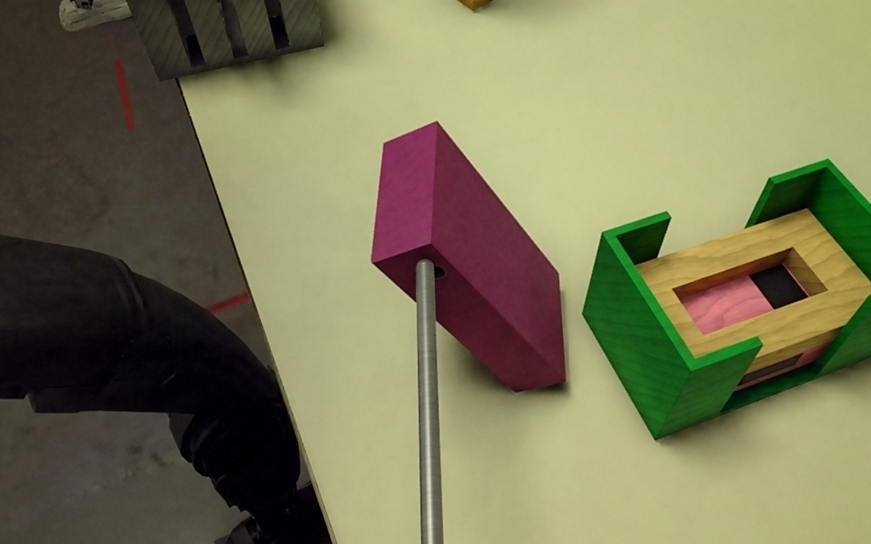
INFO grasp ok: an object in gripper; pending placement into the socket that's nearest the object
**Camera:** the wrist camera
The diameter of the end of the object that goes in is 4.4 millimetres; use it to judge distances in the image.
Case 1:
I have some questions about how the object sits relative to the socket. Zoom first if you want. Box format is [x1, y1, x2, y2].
[350, 220, 510, 380]
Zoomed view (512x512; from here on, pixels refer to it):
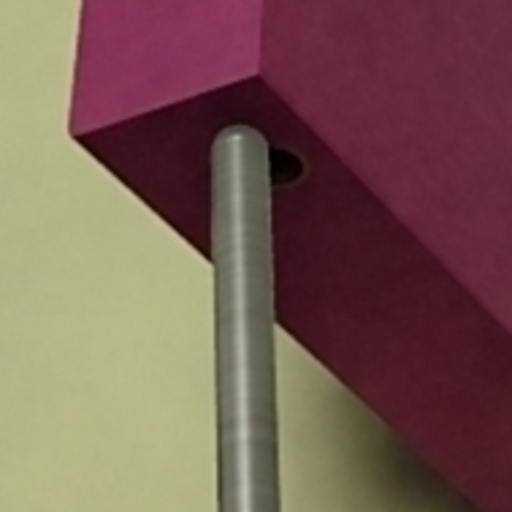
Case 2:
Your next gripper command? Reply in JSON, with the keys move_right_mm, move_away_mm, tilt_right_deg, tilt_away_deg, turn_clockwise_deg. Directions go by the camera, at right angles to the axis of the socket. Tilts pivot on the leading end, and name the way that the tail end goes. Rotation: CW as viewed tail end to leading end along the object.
{"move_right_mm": 2.7, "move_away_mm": 6.7, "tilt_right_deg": -4, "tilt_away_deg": 2, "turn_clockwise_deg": 0}
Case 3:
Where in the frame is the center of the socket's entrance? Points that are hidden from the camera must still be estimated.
(271, 167)
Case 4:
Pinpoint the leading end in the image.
(238, 131)
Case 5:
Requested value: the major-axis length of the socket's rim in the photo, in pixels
64
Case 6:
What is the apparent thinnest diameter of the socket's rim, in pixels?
37
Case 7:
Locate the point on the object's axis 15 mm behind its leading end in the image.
(243, 292)
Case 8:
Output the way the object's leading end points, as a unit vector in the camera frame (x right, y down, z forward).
[-0.03, -0.79, 0.61]
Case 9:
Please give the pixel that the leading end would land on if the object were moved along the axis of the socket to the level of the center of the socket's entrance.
(239, 114)
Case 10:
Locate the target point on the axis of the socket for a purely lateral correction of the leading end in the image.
(270, 183)
